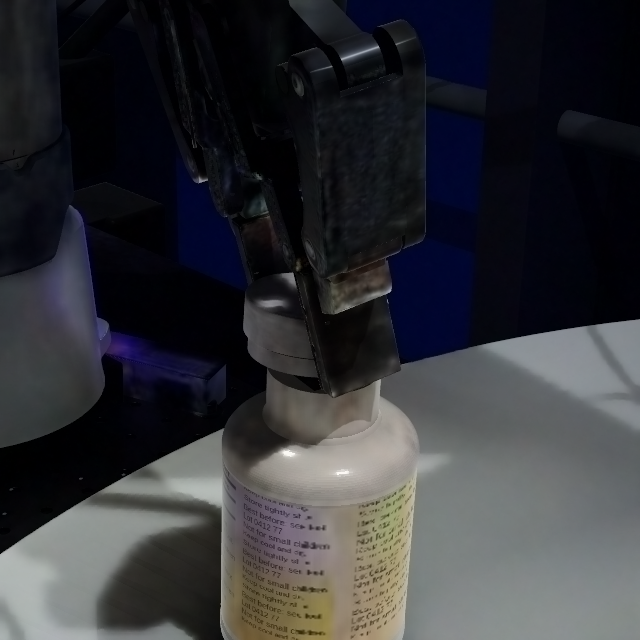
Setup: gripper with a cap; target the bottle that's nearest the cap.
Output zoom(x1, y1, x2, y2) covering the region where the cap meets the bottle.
zoom(220, 240, 440, 460)
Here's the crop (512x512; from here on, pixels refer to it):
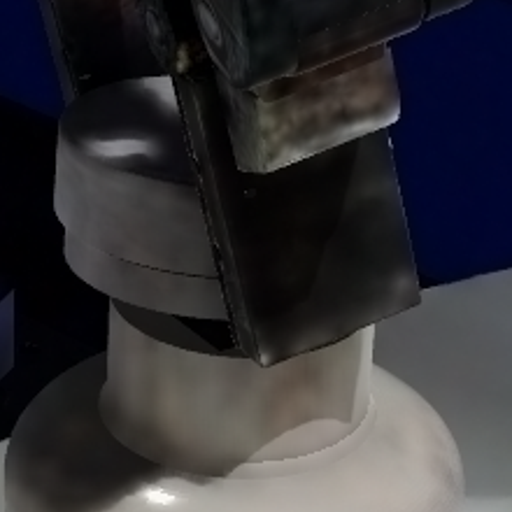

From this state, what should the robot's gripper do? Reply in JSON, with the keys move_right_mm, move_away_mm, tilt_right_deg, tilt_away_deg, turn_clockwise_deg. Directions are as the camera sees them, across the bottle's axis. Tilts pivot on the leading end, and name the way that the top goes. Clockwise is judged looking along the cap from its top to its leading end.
{"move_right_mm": 3.5, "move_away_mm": -1.6, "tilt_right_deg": -2, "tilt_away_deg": -5, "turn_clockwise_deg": 0}
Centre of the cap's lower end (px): x=215, y=257
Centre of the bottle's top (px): x=243, y=292
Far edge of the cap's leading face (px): x=218, y=201
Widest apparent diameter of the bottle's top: 264 px
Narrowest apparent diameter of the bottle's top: 125 px
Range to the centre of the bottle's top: 39.1 cm
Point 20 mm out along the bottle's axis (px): x=250, y=142
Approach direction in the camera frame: [-0.04, 0.89, 0.45]
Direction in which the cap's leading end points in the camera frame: [-0.07, 0.93, 0.37]
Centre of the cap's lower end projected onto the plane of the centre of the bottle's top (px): x=214, y=284
